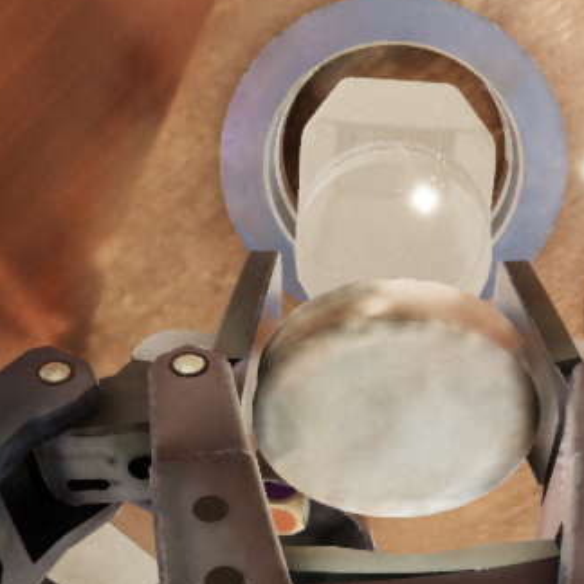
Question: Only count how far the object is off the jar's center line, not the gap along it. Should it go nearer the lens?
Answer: Yes

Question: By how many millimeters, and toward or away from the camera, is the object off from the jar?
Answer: 17 mm away from the camera.

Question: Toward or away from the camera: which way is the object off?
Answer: Away from the camera

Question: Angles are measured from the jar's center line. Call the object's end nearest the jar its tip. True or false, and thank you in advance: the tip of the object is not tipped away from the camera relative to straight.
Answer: True

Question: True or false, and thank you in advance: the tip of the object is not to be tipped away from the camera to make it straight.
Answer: False

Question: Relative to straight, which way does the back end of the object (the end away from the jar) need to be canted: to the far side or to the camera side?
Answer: Camera side
